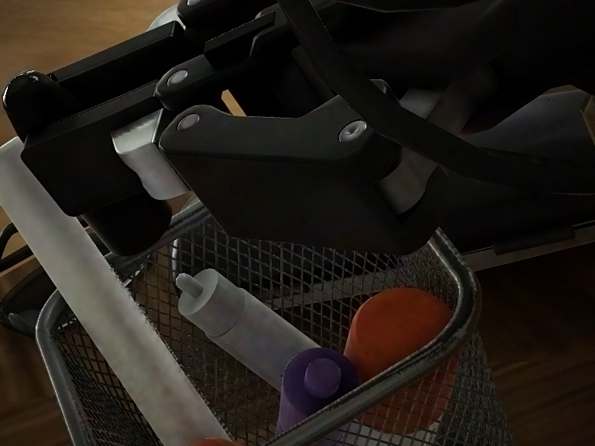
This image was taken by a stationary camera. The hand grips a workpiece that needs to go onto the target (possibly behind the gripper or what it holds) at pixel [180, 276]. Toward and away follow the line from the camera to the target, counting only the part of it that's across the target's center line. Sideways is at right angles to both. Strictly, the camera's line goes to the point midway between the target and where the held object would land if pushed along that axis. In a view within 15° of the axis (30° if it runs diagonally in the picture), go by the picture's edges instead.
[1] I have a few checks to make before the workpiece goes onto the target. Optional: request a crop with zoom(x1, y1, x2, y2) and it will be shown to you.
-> zoom(70, 160, 250, 340)
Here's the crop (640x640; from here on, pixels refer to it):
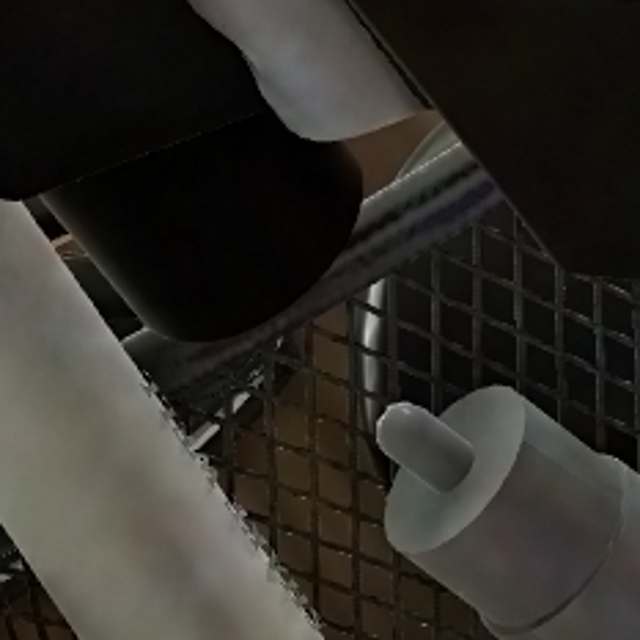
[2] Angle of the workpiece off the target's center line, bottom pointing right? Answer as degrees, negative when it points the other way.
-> +6.5
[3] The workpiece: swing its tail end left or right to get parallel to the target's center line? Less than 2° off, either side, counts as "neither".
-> Right
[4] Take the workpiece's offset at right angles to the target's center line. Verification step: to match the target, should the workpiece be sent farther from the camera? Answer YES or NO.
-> YES
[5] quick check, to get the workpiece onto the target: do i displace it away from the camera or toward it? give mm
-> away from the camera, 5.6 mm
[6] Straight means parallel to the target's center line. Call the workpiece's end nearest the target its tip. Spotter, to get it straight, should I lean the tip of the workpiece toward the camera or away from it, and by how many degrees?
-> Toward the camera, 1.5°
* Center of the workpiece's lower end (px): (249,237)
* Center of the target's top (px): (394,414)
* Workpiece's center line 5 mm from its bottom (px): (210,191)
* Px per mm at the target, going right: 14.1
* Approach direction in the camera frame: [0.39, 0.70, 0.60]
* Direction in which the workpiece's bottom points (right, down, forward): [0.47, 0.62, 0.63]
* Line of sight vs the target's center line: 53.4°
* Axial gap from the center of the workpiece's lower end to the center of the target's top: 23.5 mm
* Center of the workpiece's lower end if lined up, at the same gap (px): (249,182)
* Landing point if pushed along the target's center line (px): (395,469)
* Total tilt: 6.7°
